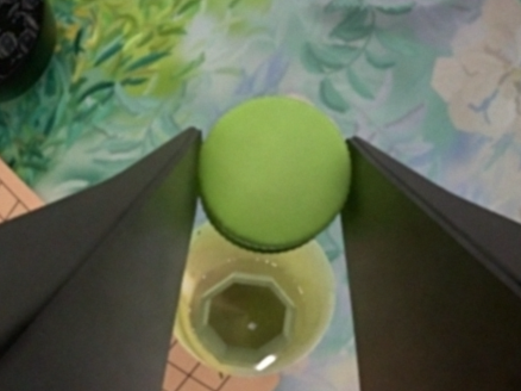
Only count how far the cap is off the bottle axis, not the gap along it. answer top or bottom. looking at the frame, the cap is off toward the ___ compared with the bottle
top
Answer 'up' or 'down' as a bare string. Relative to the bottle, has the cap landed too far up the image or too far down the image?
up
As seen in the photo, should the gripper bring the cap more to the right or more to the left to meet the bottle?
It should bring it more to the left.
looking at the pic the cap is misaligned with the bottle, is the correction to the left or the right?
to the left
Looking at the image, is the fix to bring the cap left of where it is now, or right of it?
The fix is to bring it left.
